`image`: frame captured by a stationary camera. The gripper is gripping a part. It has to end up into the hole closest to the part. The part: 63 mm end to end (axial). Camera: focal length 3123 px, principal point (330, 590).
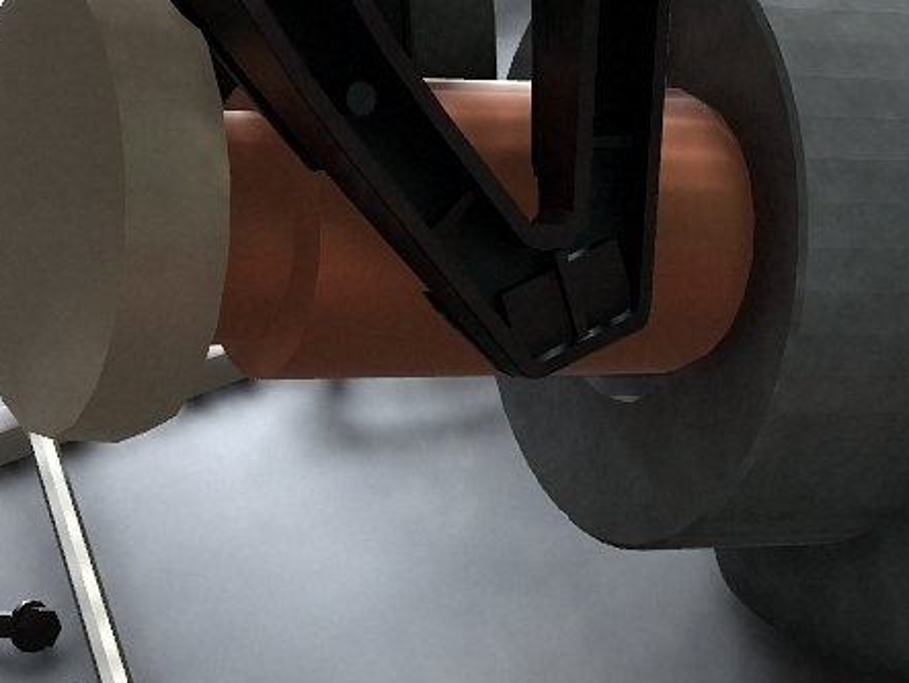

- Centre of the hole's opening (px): (625, 239)
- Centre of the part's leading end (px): (682, 230)
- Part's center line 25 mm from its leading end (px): (439, 229)
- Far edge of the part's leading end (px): (612, 229)
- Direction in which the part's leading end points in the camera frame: [0.91, -0.04, 0.42]
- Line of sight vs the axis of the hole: 59.0°
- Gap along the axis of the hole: 0.11 cm
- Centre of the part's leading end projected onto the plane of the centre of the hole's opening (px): (692, 230)
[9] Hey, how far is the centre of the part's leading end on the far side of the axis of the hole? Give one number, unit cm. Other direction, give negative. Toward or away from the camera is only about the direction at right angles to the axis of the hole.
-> -1.18
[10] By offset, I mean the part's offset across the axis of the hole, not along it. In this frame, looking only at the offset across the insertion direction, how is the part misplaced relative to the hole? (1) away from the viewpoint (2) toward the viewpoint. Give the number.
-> 2
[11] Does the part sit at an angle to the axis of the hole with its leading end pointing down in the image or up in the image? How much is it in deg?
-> 0.5° up
